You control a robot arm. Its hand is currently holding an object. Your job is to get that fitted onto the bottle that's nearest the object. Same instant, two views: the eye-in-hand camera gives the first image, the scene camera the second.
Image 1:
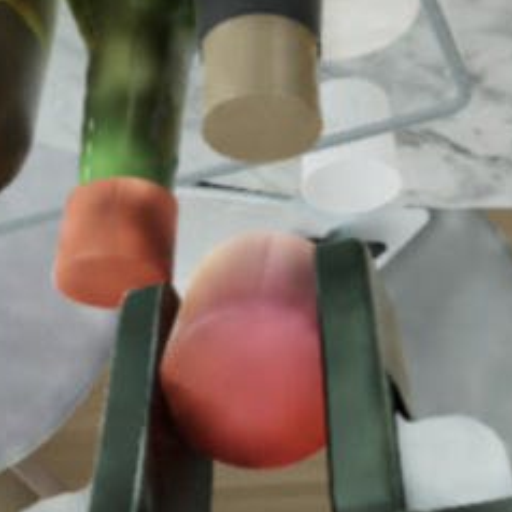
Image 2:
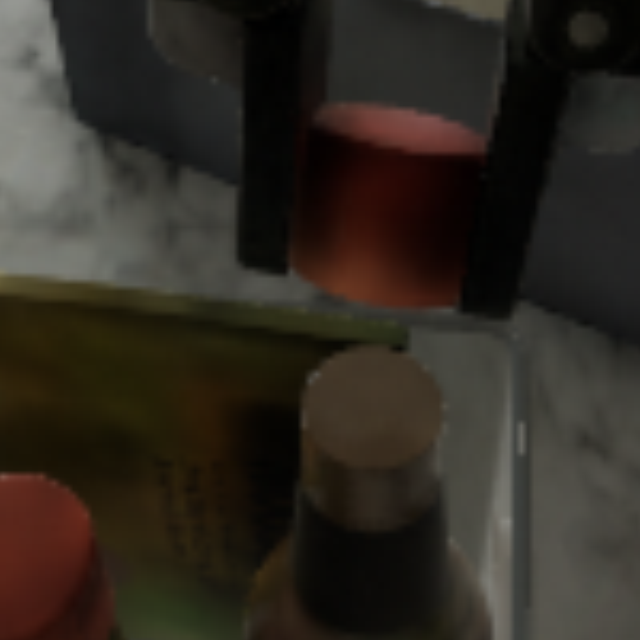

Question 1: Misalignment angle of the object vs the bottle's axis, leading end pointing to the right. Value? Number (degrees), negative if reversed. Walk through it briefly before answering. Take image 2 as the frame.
Leading end at x=379, y=270
10 mm back along its center line: x=392, y=198
If it were straight, that would be at x=380, y=220
The difference has a component of 12.5 px to the right
At about 7.83 px/mm, that's 12.5 / 7.83 = 1.6 mm
Its back end leans asin(1.6 / 10) = 9° that way, so its leading end points to the left
Answer: -9
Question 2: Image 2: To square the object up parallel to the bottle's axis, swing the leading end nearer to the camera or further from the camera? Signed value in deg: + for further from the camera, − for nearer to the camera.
31
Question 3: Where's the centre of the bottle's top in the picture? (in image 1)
x=261, y=130
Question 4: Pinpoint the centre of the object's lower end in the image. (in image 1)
x=269, y=305
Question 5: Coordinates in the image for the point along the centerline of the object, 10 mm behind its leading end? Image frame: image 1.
x=263, y=347
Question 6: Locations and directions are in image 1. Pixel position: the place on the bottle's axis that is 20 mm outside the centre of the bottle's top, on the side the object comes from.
x=263, y=234
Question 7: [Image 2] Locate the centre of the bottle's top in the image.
x=372, y=405
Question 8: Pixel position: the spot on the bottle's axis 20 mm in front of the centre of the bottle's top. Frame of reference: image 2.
x=373, y=324
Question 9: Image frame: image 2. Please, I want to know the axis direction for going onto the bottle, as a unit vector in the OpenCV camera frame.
[0.02, 0.75, 0.66]
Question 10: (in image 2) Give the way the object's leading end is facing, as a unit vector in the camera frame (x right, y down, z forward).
[-0.16, 0.97, 0.19]
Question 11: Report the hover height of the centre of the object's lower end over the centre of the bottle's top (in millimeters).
31.8
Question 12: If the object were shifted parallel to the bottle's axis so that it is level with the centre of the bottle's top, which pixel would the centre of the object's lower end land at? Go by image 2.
x=377, y=405
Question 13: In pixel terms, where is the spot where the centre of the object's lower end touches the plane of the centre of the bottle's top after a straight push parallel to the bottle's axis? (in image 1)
x=265, y=129
